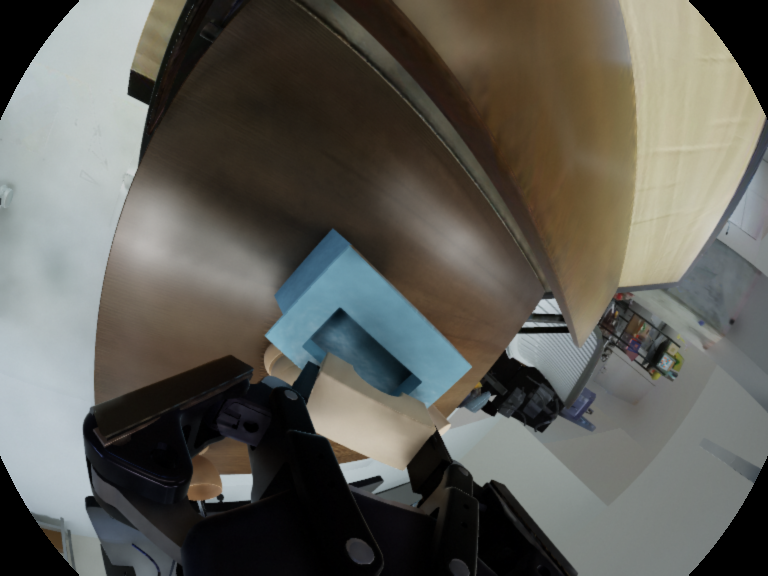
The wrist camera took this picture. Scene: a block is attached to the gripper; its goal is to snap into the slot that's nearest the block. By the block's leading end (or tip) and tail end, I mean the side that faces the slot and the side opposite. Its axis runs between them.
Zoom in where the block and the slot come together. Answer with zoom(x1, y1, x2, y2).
zoom(180, 250, 470, 540)
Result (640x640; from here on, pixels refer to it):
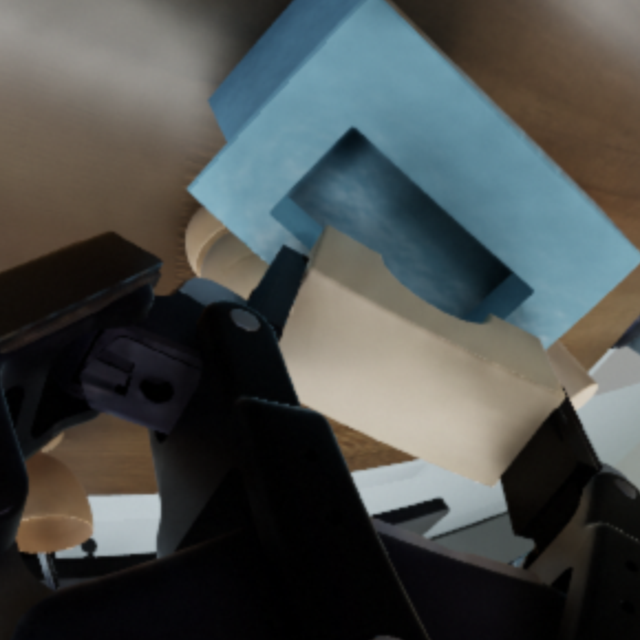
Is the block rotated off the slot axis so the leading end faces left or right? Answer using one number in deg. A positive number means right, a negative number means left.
0
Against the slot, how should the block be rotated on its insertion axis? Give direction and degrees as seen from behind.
Clockwise 13°
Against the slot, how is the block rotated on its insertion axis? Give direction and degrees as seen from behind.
Anticlockwise 13°
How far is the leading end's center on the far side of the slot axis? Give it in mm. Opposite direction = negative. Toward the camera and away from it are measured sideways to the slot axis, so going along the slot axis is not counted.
19.2
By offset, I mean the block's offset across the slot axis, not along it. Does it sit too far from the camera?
Yes.
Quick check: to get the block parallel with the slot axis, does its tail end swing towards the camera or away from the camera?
Away
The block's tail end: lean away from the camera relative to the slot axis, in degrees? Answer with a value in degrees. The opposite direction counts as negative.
-4
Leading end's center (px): (406, 330)
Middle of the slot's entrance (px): (404, 255)
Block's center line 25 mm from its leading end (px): (408, 381)
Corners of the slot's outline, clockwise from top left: (352, 125), (535, 291), (451, 365), (268, 212)
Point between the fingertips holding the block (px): (405, 348)
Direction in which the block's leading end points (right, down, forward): [-0.07, -0.07, 0.99]
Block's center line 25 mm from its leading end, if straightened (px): (408, 388)
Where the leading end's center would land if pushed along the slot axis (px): (406, 324)
